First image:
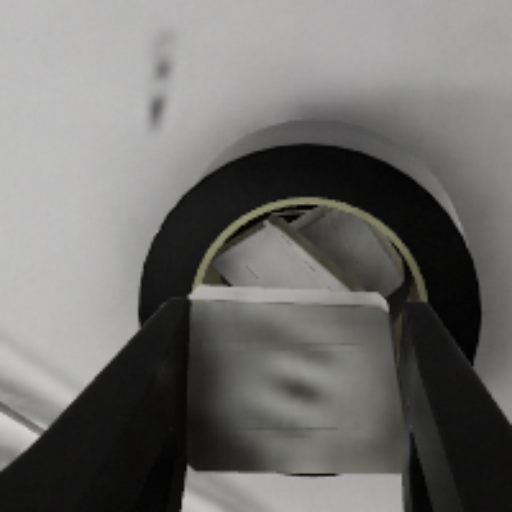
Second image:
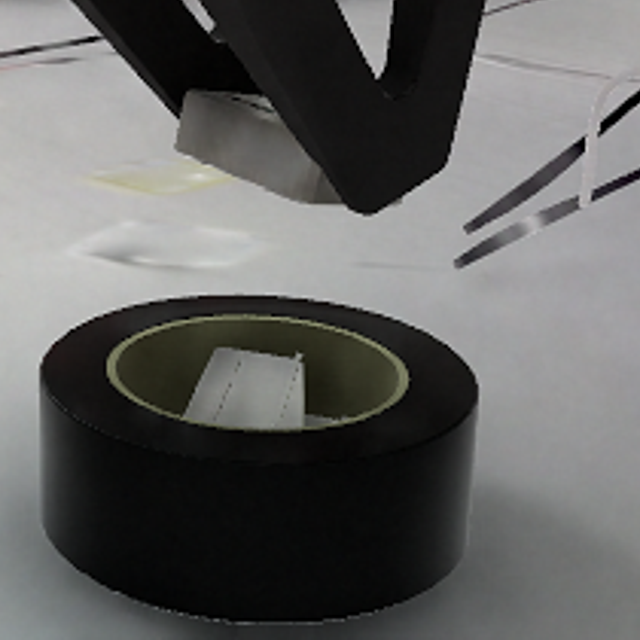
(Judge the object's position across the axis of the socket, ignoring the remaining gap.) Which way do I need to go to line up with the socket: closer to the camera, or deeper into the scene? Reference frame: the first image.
Deeper into the scene.
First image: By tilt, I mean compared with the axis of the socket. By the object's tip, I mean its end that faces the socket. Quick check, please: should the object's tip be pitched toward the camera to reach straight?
Yes
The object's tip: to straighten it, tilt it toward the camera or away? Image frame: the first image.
Toward, by 12°.
